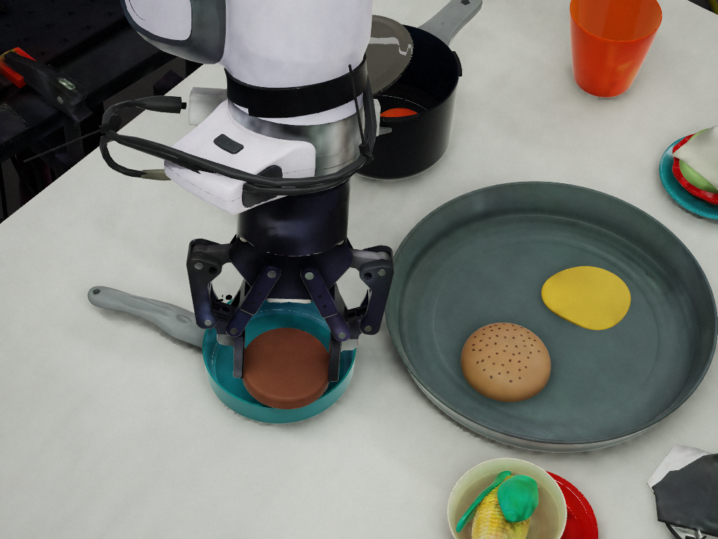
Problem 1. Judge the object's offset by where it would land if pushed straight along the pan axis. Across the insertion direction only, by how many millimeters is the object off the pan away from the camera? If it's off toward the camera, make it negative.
-32.1 mm

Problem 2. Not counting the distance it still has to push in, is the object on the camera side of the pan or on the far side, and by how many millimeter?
On the camera side, 32.1 mm.

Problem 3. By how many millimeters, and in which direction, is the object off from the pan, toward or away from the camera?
32.1 mm toward the camera

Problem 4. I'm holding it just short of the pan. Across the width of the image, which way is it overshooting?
To the right.

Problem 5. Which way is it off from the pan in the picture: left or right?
Right
